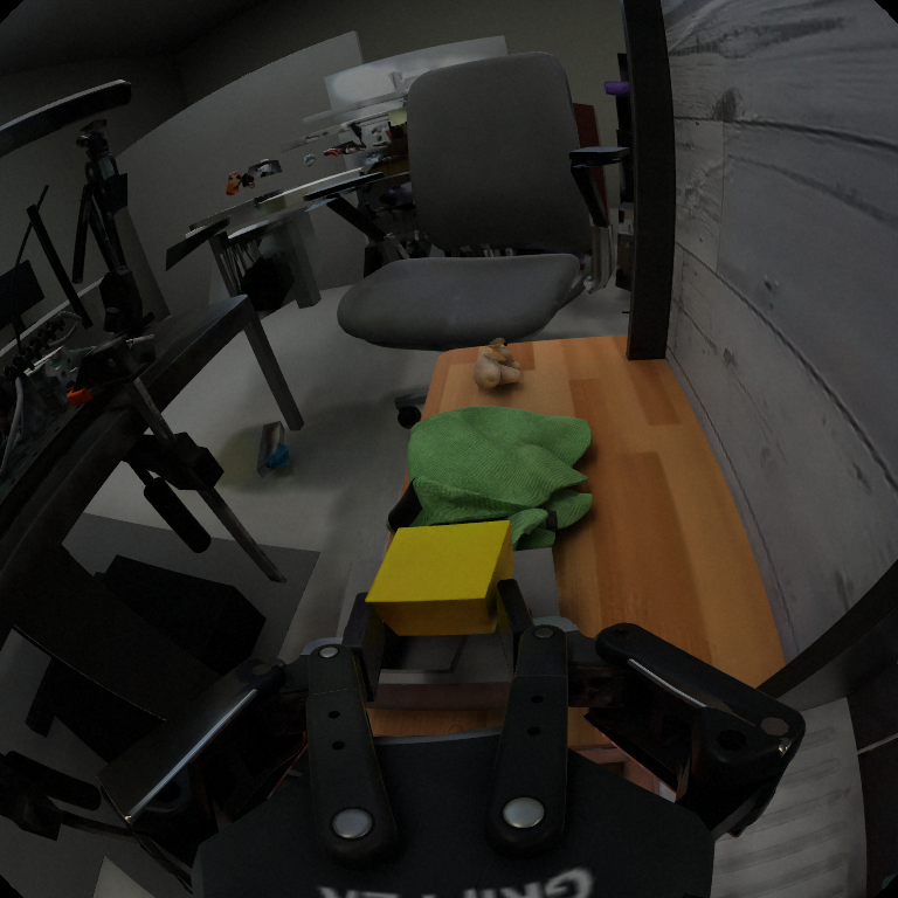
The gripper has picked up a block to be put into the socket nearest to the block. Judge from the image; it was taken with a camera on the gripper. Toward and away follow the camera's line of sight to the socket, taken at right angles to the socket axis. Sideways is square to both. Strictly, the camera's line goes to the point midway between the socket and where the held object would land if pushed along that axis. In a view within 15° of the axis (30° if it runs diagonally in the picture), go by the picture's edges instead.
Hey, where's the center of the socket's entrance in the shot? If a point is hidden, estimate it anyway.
(416, 640)
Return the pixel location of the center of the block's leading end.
(456, 603)
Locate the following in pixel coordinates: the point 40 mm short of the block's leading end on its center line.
(437, 563)
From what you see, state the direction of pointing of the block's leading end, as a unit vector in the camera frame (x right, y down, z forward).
[0.17, 0.63, 0.75]
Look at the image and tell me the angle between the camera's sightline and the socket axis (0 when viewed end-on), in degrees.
27.8°
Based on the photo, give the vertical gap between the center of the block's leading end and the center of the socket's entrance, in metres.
0.021 m
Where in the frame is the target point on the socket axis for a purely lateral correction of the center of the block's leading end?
(403, 619)
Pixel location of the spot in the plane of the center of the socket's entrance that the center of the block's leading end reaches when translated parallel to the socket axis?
(465, 624)
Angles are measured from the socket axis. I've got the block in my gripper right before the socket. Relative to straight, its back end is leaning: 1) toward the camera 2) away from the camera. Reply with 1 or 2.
1
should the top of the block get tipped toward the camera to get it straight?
no
